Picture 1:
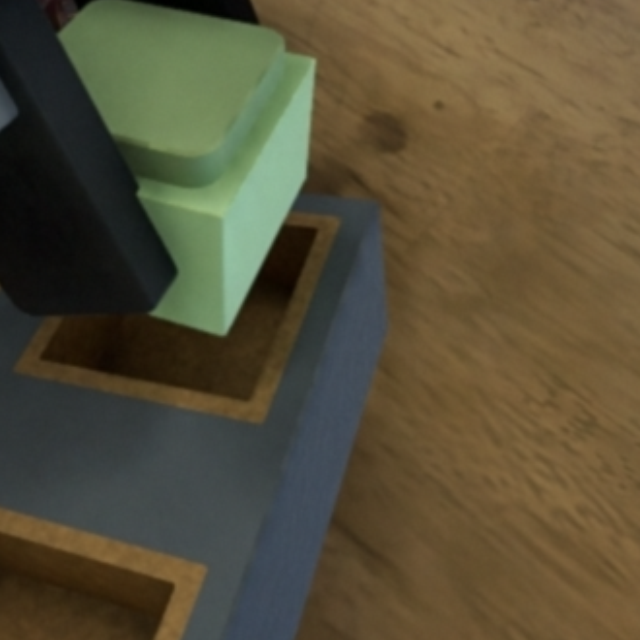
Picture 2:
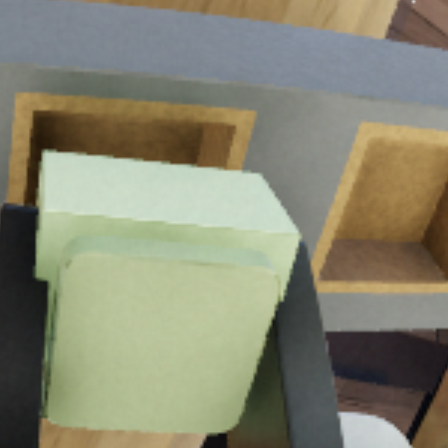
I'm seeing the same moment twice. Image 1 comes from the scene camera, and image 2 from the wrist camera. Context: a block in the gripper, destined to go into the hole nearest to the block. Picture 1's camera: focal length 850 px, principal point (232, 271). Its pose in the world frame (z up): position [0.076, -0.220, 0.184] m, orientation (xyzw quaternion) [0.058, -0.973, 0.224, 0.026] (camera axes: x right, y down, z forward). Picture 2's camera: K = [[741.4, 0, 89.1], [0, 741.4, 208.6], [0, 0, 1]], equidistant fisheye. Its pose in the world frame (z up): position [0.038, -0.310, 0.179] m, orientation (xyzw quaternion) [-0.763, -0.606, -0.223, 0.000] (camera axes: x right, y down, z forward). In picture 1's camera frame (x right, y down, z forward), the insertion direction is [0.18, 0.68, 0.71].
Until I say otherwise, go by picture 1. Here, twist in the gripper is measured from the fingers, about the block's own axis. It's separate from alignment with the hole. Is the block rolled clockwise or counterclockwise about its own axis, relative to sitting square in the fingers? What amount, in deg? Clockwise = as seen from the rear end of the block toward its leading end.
counterclockwise, 1°

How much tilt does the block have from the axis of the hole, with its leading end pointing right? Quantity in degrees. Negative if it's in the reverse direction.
-10

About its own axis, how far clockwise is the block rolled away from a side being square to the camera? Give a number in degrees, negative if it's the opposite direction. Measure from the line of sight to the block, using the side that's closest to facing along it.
28

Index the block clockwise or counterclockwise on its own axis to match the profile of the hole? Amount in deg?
counterclockwise, 1°

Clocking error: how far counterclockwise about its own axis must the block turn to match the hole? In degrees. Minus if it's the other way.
1
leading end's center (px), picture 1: (158, 220)
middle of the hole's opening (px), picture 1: (183, 291)
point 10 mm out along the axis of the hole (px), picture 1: (167, 243)
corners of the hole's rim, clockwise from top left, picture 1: (131, 205), (319, 228), (249, 402), (38, 359)
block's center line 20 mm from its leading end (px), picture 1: (147, 94)
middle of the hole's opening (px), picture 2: (122, 202)
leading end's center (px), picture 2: (137, 259)
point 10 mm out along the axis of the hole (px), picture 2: (131, 239)
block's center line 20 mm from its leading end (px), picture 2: (155, 336)
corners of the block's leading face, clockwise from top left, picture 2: (42, 149), (261, 173), (216, 350), (22, 336)
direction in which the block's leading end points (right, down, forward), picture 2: [-0.06, -0.43, 0.90]
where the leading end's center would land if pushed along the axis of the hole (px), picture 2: (123, 202)
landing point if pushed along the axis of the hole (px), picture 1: (182, 292)

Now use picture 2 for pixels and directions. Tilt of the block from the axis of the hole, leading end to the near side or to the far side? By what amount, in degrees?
far side, 10°
